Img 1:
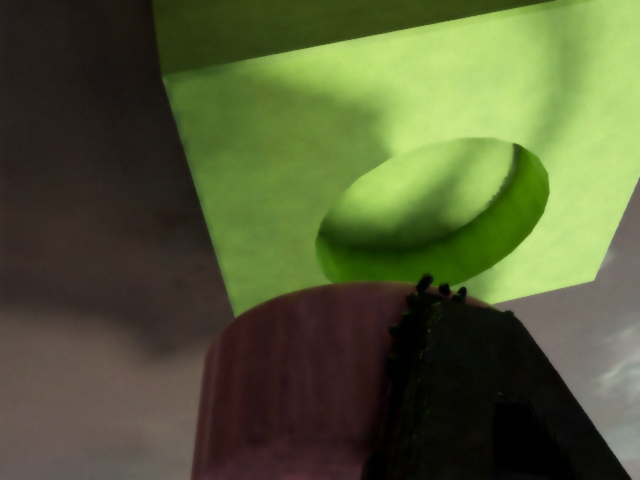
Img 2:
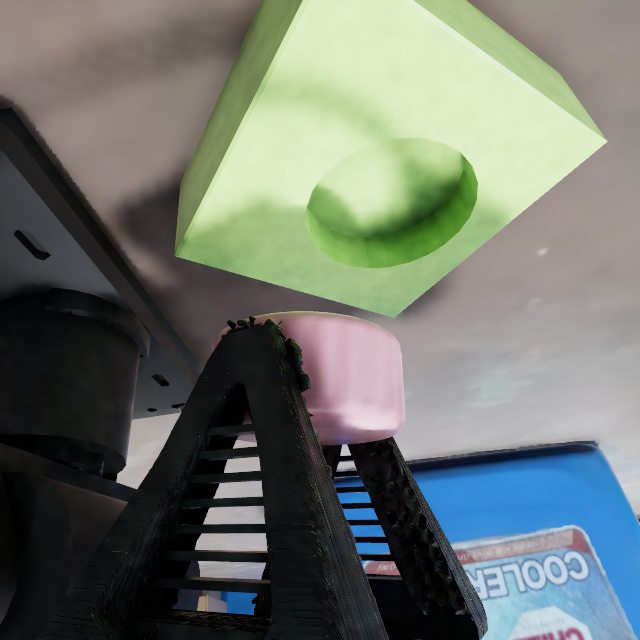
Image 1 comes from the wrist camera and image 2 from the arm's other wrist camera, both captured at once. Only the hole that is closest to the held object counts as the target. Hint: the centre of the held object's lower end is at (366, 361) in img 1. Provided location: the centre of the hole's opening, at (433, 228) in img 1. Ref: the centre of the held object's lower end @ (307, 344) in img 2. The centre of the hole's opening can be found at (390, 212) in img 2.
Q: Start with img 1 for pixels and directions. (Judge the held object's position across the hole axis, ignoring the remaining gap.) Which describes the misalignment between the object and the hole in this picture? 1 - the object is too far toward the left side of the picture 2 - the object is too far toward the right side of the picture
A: 1
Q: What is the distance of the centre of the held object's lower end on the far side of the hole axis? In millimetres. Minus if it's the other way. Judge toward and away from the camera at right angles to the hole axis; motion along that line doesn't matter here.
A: -25.4
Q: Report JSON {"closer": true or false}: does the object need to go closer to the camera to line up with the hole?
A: {"closer": false}
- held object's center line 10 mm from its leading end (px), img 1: (369, 418)
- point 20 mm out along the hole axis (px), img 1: (463, 299)
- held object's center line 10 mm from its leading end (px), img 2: (306, 377)
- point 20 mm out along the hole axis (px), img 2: (403, 260)
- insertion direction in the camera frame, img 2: [-0.10, -0.83, 0.55]
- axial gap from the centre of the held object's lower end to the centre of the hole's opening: 39.1 mm
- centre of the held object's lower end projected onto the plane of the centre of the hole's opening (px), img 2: (296, 244)
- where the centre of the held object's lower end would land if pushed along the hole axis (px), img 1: (316, 192)
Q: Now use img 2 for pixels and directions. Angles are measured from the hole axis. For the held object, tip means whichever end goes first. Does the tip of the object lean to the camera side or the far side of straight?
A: It leans to the camera side, by 10°.
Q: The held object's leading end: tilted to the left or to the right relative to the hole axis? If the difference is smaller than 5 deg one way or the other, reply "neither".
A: right
